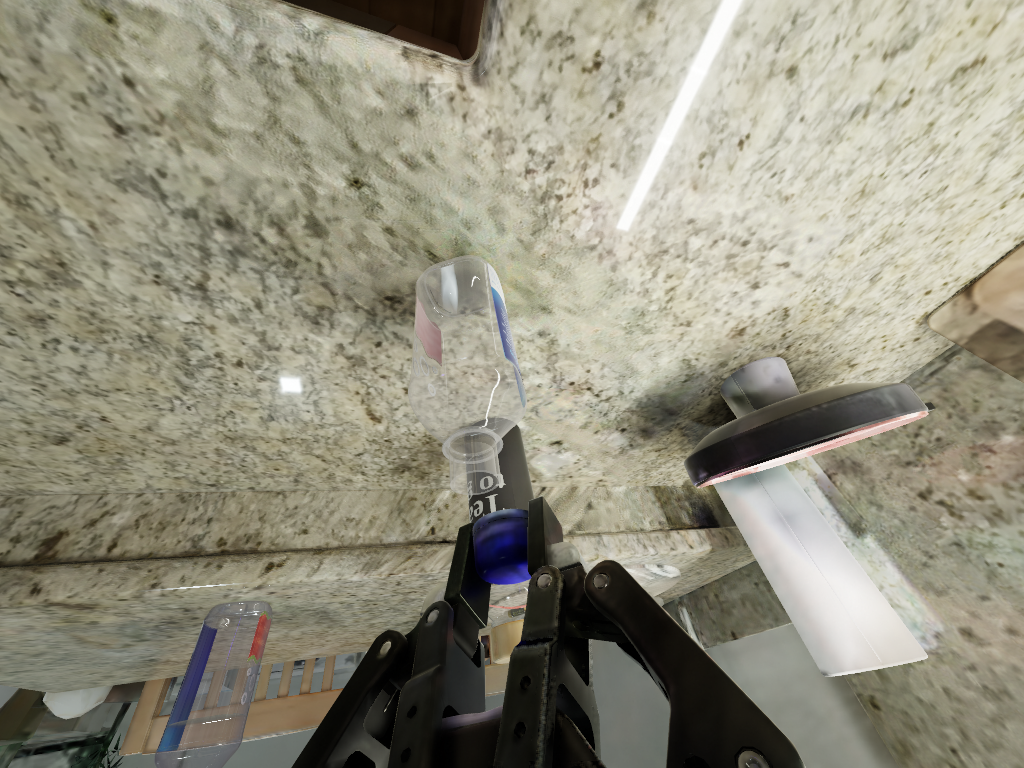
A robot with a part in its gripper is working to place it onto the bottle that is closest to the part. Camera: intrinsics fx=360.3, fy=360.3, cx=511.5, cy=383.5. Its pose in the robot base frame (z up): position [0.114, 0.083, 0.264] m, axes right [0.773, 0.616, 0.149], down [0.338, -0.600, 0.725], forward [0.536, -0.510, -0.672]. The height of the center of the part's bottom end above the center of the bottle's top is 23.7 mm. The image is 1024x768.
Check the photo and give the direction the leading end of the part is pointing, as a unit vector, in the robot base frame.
[0.08, -0.06, -1.00]
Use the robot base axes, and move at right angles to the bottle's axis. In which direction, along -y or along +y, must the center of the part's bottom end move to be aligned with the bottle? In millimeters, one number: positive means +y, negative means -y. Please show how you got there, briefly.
Move right ≈ -12.0 mm, along [0.78, 0.63, 0.00]
Move farther from the camera ≈ 1.1 mm, along [0.63, -0.78, 0.00]
y: -12.0 × 0.63 + 1.1 × -0.78 = -8.4 mm
Answer: -8.4
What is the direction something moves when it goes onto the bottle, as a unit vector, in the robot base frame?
[0.00, 0.00, -1.00]
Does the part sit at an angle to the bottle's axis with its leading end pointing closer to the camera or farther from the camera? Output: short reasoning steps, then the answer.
If it were straight, the part would be seen about 69° from end-on
It's seen about 63° from end-on
Its rear end leans 69 - 63 = 6° closer to the camera, so its leading end points farther from the camera
Answer: Farther
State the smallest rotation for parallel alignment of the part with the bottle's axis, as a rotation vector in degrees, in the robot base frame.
[3, 4, 0]
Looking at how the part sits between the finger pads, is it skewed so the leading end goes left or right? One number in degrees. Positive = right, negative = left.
0
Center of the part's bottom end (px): (506, 526)
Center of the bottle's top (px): (475, 483)
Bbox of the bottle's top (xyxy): [449, 470, 501, 495]
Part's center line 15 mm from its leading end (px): (510, 560)
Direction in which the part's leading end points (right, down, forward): [-0.12, -0.66, 0.74]
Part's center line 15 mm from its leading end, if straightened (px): (511, 561)
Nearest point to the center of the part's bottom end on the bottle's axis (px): (480, 531)
